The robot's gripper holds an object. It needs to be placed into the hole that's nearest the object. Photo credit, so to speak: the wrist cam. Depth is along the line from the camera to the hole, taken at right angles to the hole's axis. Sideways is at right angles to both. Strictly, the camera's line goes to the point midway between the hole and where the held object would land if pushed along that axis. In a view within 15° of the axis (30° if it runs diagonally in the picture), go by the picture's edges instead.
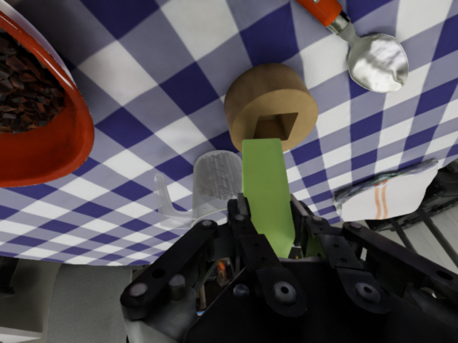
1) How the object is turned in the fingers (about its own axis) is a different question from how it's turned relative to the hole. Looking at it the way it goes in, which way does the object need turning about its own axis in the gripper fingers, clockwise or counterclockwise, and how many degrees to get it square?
5° clockwise

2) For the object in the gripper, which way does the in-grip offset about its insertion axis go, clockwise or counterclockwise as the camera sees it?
counterclockwise

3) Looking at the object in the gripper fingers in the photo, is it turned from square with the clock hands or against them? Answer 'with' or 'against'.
against

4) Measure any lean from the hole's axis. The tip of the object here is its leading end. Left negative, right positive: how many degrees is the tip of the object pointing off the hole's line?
10°

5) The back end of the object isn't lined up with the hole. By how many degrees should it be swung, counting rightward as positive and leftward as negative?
+10°

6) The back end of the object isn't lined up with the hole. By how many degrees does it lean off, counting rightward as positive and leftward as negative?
-10°

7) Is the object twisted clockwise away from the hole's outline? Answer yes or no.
No

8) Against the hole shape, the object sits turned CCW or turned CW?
CCW

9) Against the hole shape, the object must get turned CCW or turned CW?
CW

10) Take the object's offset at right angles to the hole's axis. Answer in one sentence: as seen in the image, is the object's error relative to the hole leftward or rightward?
Its error is leftward.

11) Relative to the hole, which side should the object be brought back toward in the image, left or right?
Right

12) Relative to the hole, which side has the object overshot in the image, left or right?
Left
